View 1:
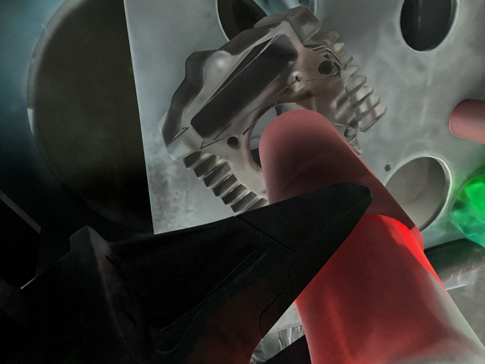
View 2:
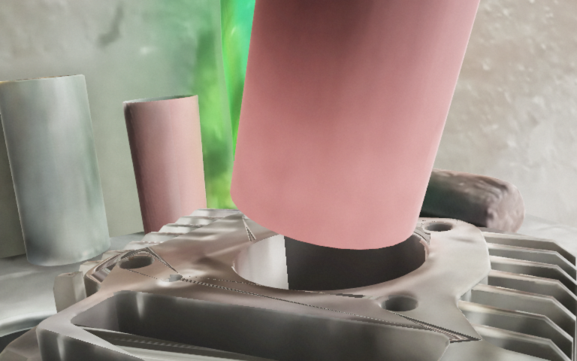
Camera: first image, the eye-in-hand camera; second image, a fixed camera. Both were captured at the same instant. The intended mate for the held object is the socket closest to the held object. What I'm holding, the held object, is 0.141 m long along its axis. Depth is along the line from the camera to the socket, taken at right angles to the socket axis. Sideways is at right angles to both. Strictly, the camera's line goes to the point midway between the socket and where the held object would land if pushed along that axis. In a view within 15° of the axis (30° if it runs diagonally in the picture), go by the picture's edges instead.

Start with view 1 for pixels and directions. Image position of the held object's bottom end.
[297, 147]
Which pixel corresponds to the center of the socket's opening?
[286, 142]
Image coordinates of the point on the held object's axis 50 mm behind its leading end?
[318, 191]
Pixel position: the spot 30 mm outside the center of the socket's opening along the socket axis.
[309, 155]
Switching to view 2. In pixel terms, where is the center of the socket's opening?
[329, 251]
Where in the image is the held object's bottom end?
[323, 202]
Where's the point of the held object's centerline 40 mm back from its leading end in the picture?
[356, 40]
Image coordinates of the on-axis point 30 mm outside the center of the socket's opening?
[320, 132]
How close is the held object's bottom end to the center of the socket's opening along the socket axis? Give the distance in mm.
12.4 mm
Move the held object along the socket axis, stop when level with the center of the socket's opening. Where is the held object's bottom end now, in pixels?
[326, 250]
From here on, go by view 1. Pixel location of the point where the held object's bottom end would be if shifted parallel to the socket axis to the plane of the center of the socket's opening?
[288, 142]
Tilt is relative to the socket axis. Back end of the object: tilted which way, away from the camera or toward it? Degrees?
Toward the camera, 8°
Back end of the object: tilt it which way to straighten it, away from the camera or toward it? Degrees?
Away from the camera, 8°
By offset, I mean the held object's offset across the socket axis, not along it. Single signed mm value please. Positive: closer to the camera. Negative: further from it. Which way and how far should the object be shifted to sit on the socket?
1.2
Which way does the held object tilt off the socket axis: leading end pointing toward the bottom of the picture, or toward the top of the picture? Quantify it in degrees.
Up, 15°
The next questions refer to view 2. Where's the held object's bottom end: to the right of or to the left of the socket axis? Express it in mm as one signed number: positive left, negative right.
0.6
